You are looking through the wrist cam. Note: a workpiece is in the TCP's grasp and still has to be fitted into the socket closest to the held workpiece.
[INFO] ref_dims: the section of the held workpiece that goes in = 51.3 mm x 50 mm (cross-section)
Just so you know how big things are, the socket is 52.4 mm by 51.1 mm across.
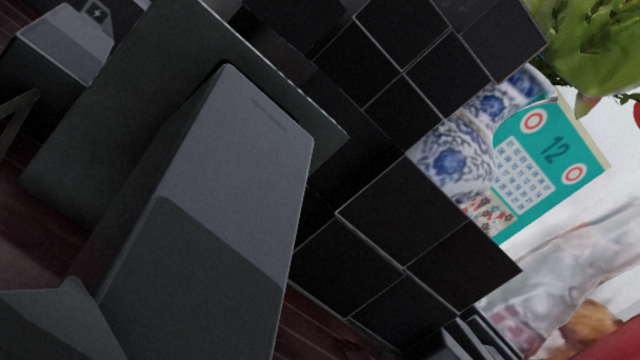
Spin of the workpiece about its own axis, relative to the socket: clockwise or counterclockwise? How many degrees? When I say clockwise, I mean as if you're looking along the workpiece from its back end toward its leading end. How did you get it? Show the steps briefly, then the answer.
Across its leading end, its midline runs from [194, 93] to [275, 163]
Matched to the socket, that would run from [194, 92] to [275, 163]
So it's rolled about 1° counterclockwise
So: counterclockwise, 1°
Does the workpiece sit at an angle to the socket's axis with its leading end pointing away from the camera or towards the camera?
towards
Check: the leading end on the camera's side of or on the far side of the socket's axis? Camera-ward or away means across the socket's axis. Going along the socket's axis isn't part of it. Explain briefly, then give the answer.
Leading end at [236, 129], socket at [228, 129]
Gap along the axis ≈ 14.8 mm
Pushed straight in, it lands at [231, 117]
Its miss has a component of 10.2 px towards the camera
Scale that way ≈ 1.87 px/mm
Offset = 10.2 / 1.87 = 5.5 mm
So: camera's side
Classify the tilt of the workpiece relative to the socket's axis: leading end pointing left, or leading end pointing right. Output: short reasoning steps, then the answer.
Leading end at [236, 129]
50 mm back along its center line: [200, 211]
If it were straight, that would be at [256, 186]
The difference has a component of 62.2 px left
At about 2.83 px/mm, that's 62.2 / 2.83 = 22.0 mm
Its back end leans asin(22.0 / 50) = 26° that way, so its leading end points right
So: right
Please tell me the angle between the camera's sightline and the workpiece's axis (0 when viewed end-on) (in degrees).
41°
